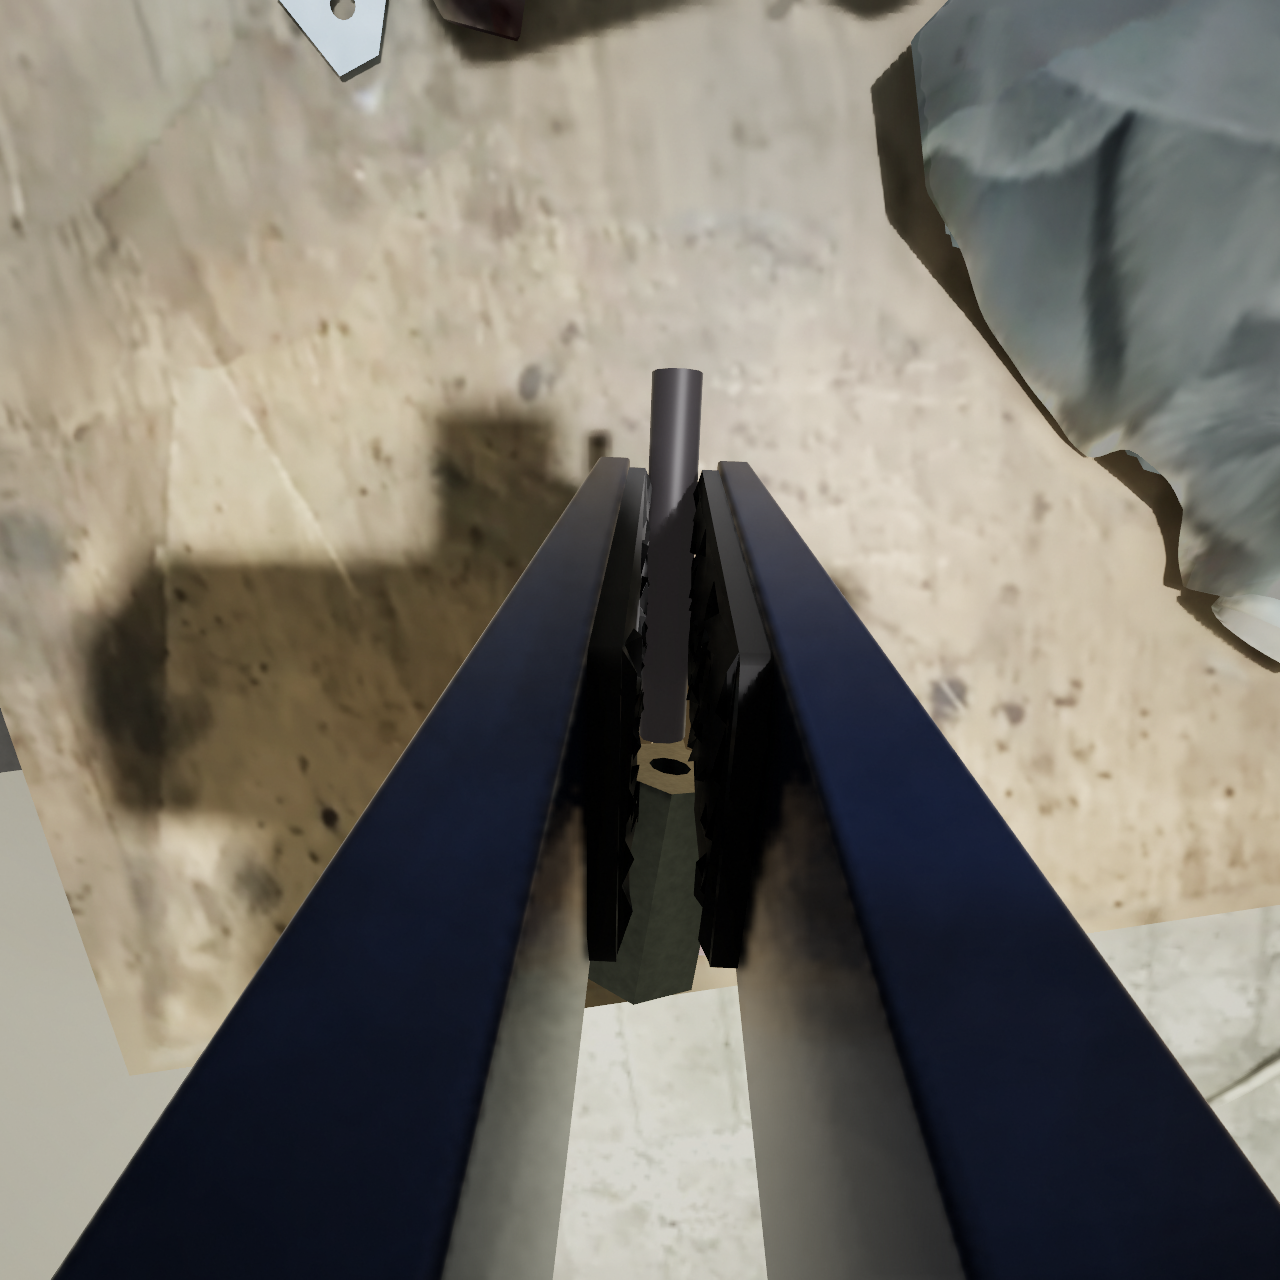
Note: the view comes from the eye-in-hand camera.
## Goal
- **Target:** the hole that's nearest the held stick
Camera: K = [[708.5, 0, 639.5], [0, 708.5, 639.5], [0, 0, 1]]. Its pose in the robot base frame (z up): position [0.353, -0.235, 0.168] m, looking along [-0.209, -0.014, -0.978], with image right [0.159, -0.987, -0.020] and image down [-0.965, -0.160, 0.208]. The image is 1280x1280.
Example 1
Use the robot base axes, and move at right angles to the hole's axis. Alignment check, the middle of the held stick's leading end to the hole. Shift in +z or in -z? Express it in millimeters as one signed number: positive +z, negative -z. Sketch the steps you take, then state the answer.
Move right ≈ 1.9 mm, along [0.00, -1.00, 0.08]
Move away from the camera ≈ 16.8 mm, along [0.00, -0.08, -1.00]
z: 1.9 × 0.08 + 16.8 × -1.0 = -16.6 mm
=> -16.6

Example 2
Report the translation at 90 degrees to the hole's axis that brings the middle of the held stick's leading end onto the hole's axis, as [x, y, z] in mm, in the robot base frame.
[0.0, -3.2, -16.6]

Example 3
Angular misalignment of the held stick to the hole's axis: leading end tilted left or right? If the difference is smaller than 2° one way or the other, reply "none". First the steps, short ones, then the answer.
Leading end at (662, 735)
30 mm back along its center line: (672, 502)
If it were straight, that would be at (702, 505)
The difference has a component of 30.7 px left
At about 8.2 px/mm, that's 30.7 / 8.2 = 3.7 mm
Its rear end leans asin(3.7 / 30) = 7° that way, so its leading end points right
=> right

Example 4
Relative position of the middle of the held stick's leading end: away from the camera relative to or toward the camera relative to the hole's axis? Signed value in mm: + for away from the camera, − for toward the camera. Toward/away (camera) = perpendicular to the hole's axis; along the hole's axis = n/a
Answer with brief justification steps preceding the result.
Leading end at (662, 735), hole at (670, 766)
Gap along the axis ≈ 10.6 mm
Pushed straight in, it lands at (648, 809)
Its miss has a component of 46.6 px toward the camera
Scale that way ≈ 2.77 px/mm
Offset = 46.6 / 2.77 = 16.8 mm
=> -16.8

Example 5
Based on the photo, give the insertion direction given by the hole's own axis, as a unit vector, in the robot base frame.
[-1.00, 0.00, 0.00]

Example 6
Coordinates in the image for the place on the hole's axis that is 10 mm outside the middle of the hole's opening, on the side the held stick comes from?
(681, 705)

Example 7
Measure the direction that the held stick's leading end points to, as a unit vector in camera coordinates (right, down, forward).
[-0.03, 0.98, 0.21]

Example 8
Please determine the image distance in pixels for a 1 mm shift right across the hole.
6.4
